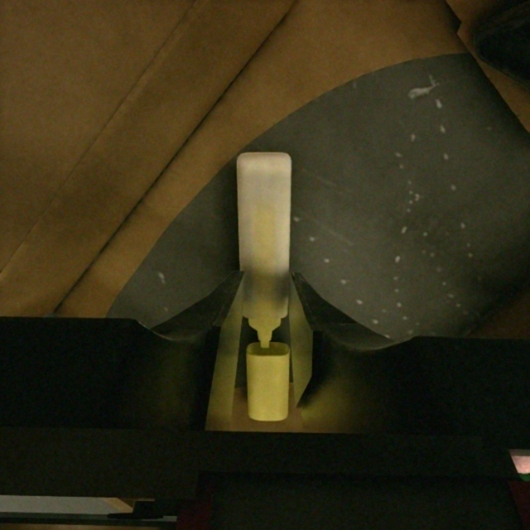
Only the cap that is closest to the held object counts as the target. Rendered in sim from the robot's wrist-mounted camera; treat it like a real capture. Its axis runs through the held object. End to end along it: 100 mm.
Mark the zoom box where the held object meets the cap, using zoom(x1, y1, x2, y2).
zoom(210, 290, 310, 390)
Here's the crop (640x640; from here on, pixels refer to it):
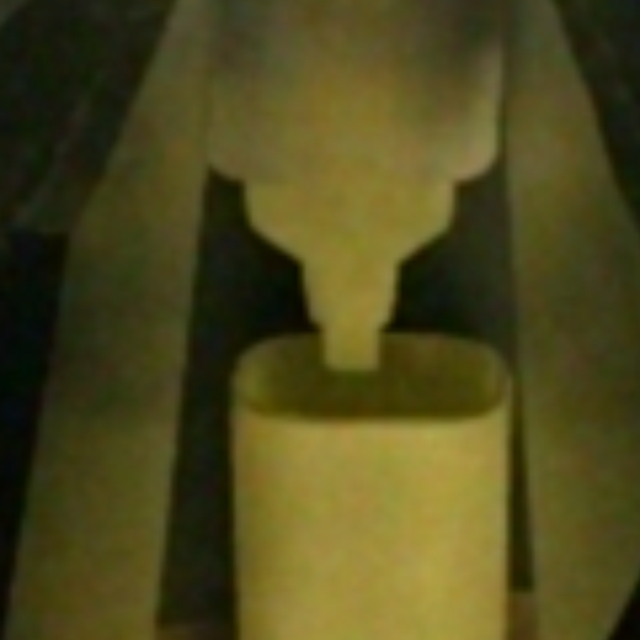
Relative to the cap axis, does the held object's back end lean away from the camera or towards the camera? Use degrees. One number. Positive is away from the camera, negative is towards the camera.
-9
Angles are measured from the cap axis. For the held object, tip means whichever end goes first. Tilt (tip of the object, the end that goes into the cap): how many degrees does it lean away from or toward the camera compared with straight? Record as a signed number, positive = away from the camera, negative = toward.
9°
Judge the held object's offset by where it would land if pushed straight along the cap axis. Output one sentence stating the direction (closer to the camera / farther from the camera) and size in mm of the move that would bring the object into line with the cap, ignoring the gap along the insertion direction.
Move it 1.7 mm farther from the camera.
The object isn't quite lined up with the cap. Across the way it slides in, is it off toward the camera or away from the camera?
toward
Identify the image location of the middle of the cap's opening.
[371, 376]
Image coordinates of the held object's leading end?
[350, 363]
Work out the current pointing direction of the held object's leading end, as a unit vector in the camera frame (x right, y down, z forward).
[0.00, 0.92, 0.40]
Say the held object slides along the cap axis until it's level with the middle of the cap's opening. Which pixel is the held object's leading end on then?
[350, 387]
